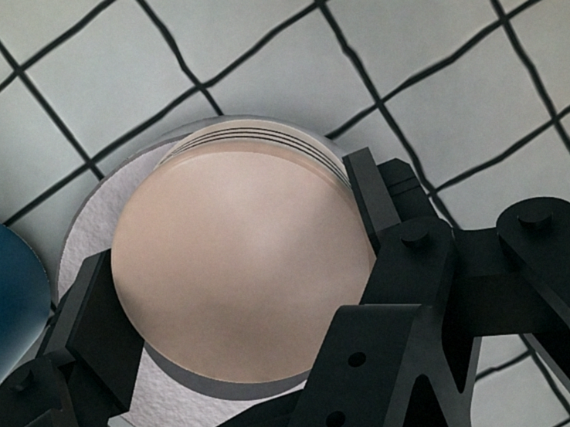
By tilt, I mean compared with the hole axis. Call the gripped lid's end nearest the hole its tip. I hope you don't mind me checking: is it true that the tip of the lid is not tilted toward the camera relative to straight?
No
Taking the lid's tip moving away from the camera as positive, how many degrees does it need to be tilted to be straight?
3°
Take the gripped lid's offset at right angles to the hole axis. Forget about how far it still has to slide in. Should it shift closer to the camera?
No
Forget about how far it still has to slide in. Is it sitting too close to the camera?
Yes
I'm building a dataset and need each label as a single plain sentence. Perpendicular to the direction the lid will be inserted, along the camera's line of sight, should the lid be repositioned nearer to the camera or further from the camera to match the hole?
It should be repositioned further from the camera.
